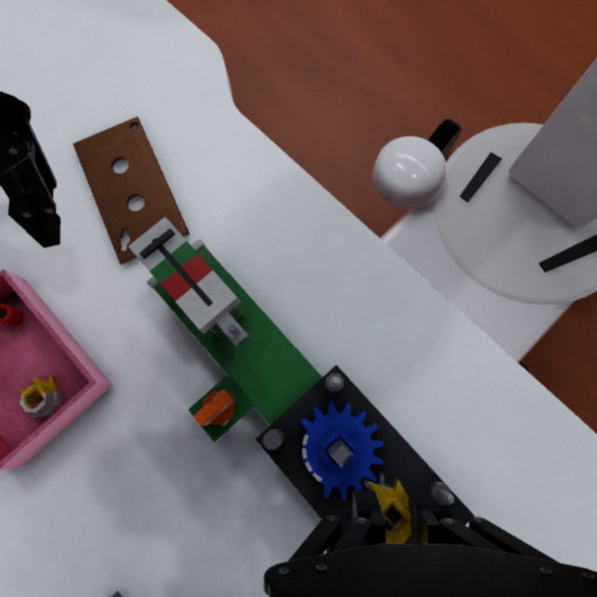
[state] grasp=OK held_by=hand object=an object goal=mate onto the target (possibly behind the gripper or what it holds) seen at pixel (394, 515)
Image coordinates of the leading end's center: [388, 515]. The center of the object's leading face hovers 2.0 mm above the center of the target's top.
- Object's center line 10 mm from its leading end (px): [391, 520]
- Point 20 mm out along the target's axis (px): [403, 526]
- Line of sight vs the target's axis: 14°
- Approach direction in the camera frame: [0.03, 0.24, 0.97]
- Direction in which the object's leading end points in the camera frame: [0.03, 0.24, 0.97]
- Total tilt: 0°
